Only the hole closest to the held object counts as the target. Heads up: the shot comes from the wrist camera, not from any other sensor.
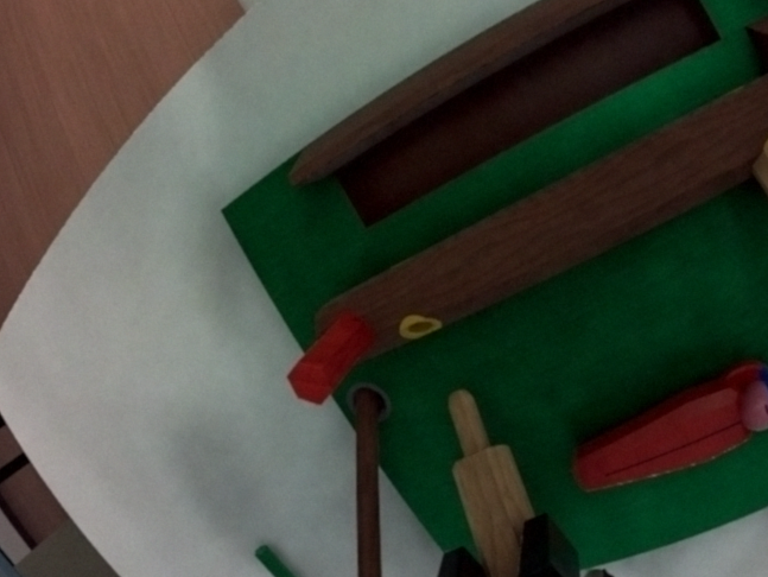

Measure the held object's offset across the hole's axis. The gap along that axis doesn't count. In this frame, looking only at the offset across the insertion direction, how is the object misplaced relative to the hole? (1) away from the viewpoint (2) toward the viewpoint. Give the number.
1
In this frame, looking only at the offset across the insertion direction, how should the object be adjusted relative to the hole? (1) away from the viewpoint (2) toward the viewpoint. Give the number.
2
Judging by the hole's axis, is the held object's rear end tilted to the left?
No
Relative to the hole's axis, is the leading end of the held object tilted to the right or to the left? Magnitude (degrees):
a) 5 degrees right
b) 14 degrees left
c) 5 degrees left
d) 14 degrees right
c
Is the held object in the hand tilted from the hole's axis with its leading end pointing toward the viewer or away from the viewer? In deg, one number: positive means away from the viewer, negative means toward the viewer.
9
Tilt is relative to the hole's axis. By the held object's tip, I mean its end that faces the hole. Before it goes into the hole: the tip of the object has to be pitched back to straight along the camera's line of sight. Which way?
Toward the lens
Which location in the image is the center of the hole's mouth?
(420, 328)
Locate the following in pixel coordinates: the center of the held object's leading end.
(458, 394)
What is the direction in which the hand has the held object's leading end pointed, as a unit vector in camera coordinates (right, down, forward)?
[-0.25, -0.72, 0.65]
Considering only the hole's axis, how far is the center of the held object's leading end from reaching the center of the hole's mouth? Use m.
0.0241 m
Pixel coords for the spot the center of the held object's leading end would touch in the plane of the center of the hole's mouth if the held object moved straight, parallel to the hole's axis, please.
(443, 326)
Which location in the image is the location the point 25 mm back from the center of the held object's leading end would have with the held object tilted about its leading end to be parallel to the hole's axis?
(475, 471)
